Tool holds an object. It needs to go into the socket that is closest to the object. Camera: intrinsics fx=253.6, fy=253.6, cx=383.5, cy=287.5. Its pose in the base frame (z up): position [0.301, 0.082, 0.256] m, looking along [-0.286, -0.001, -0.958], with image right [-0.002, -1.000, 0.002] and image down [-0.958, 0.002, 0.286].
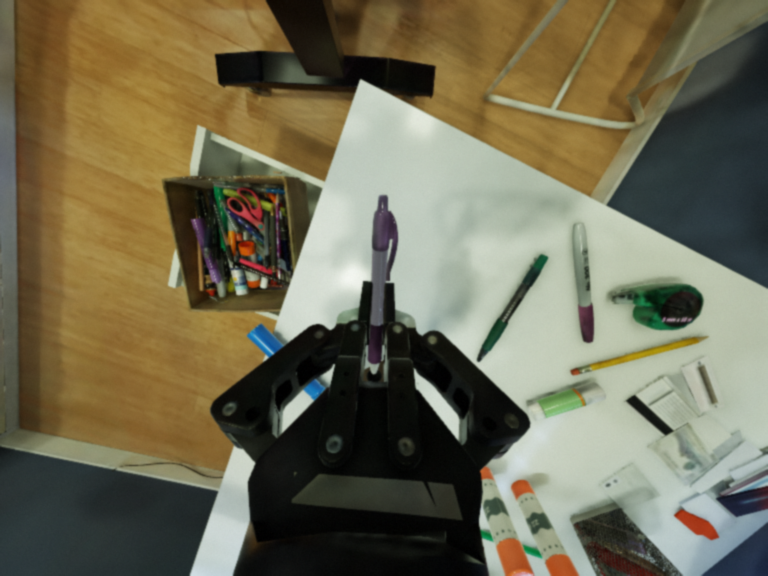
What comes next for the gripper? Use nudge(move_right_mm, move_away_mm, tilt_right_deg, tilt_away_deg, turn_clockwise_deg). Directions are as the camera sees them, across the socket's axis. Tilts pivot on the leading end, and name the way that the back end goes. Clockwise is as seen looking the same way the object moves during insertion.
nudge(0.4, 5.2, 0, -12, 0)
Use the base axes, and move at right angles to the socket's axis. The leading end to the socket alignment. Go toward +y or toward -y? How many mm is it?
0.5 mm -y
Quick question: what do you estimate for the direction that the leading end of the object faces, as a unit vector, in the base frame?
[-0.97, 0.06, -0.22]
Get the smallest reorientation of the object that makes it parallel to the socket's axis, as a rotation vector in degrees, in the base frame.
[-1, -12, 0]
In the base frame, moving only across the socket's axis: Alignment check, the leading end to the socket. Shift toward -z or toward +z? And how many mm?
4.7 mm -z
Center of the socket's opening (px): (374, 376)
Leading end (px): (373, 372)
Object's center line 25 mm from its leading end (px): (375, 350)
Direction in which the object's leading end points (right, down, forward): [-0.06, 0.87, 0.49]
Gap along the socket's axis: 15.1 mm
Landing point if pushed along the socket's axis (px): (373, 381)
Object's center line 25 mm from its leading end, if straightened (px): (374, 355)
